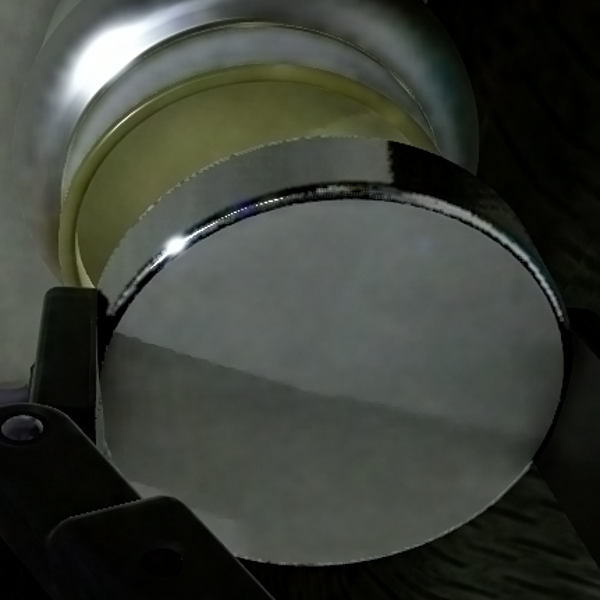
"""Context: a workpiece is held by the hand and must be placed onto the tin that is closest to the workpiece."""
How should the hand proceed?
Shift the workpiece 6.0 mm to the left and 4.0 mm toward the viewer. Then push it straight on.
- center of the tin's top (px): [258, 252]
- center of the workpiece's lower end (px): [316, 337]
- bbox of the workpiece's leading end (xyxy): [90, 134, 544, 503]
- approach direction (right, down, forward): [-0.01, -0.53, 0.85]
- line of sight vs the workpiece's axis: 37 deg
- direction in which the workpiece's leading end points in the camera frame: [-0.02, -0.53, 0.85]
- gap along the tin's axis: 18.1 mm
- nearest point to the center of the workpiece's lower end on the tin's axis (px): [269, 322]
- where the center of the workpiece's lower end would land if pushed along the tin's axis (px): [301, 266]
